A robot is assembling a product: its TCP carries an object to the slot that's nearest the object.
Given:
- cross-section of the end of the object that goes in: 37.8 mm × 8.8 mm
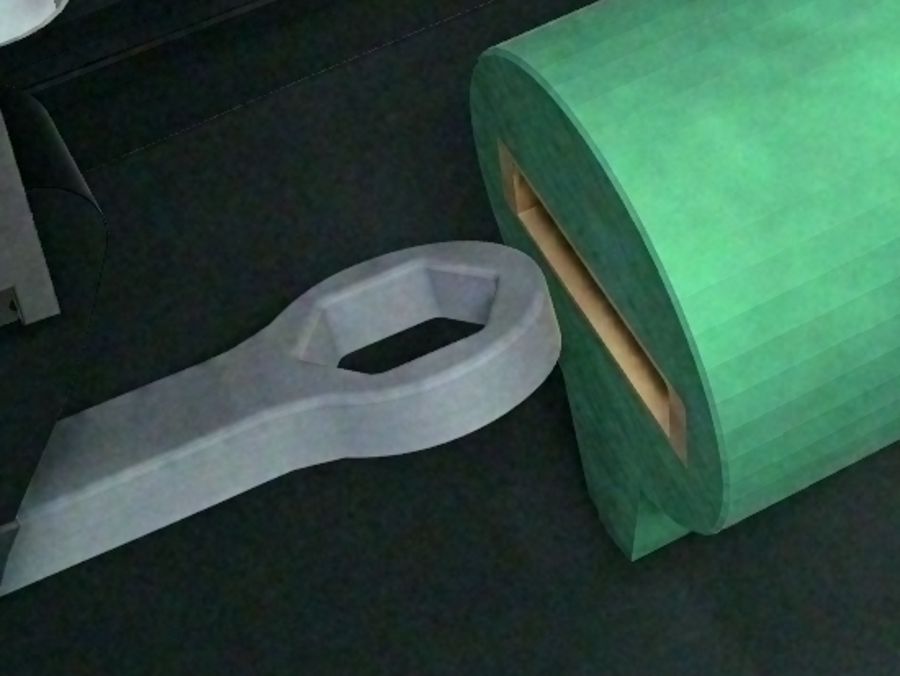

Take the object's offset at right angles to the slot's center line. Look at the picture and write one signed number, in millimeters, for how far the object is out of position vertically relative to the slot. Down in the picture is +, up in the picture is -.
-3.7 mm

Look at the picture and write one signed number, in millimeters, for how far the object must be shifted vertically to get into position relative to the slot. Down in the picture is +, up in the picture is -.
+3.7 mm

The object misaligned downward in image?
No

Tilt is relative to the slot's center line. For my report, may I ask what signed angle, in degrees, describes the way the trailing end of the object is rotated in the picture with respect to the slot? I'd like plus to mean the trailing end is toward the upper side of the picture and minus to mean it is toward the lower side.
+1.6°

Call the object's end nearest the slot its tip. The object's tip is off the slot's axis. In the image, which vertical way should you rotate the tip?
Up

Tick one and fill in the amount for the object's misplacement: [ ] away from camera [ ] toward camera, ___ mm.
Away from camera, 3.0 mm

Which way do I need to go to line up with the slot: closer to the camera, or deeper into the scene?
Closer to the camera.

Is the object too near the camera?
No
